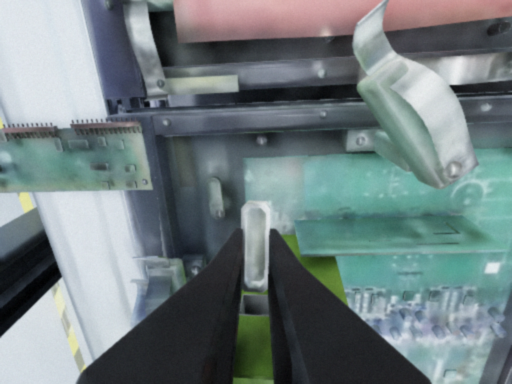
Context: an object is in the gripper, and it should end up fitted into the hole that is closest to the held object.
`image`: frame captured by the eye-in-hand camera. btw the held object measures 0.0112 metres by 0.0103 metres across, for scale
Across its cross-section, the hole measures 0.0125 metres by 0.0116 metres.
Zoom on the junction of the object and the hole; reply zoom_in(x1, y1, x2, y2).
zoom_in(130, 180, 320, 370)
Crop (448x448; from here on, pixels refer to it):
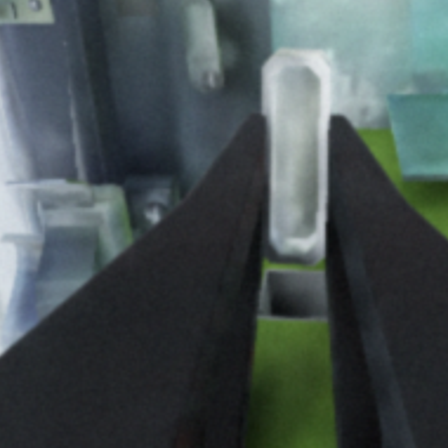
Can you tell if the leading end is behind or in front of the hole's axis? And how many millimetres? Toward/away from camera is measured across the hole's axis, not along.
in front, 2.7 mm
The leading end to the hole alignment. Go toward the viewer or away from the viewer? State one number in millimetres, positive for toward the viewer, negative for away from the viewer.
-2.7
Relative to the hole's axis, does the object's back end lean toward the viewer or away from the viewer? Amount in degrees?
away, 15°
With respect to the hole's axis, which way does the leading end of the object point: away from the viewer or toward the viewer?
toward
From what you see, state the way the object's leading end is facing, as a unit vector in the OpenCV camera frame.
[-0.02, 0.99, 0.11]
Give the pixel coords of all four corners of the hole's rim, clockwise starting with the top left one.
(268, 271), (331, 273), (328, 319), (259, 316)
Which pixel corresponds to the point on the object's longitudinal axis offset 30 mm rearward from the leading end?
(298, 84)
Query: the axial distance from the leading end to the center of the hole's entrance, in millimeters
12.1 mm
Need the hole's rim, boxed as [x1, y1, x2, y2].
[259, 271, 331, 319]
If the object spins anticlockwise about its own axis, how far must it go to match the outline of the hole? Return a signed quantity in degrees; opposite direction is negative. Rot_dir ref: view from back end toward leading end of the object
-1
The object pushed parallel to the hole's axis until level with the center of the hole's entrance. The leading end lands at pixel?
(297, 304)
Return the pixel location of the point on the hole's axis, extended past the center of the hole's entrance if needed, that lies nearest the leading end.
(293, 241)
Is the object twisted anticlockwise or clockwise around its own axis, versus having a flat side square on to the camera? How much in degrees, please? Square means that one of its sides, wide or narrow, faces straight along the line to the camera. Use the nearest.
clockwise, 5°
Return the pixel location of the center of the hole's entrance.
(296, 294)
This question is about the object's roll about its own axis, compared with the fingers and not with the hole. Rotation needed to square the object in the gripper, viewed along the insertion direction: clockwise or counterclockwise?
Counterclockwise
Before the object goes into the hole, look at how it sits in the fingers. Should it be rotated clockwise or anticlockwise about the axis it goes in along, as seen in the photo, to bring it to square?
It should be rotated anticlockwise.
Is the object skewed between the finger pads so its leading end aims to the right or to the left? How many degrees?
0°
